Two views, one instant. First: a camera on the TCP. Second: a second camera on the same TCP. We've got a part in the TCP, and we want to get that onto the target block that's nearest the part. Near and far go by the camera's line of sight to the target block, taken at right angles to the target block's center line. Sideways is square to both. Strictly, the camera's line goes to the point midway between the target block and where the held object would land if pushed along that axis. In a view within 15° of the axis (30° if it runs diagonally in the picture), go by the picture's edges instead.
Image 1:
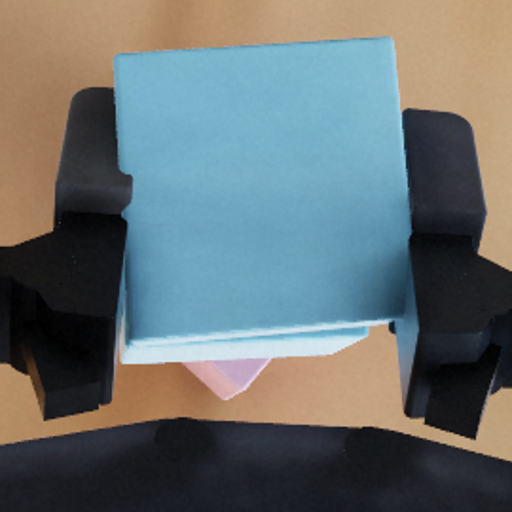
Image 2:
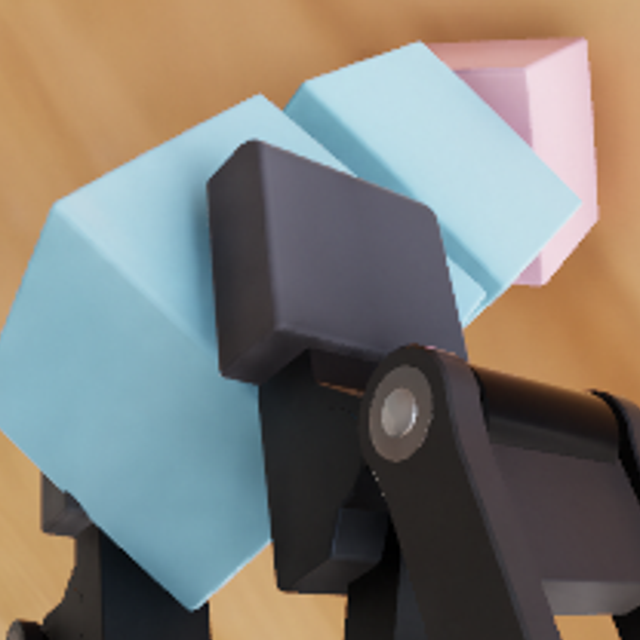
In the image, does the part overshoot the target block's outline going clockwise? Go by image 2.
No.
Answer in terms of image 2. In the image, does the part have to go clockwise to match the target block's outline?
Yes.
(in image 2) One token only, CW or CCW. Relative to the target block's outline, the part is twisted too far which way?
CCW
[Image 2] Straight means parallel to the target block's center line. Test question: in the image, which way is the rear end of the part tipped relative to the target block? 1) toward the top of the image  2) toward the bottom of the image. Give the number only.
2
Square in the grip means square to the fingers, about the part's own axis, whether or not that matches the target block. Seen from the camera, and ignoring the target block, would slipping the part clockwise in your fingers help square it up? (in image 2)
Yes
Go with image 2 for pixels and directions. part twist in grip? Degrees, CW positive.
-8°
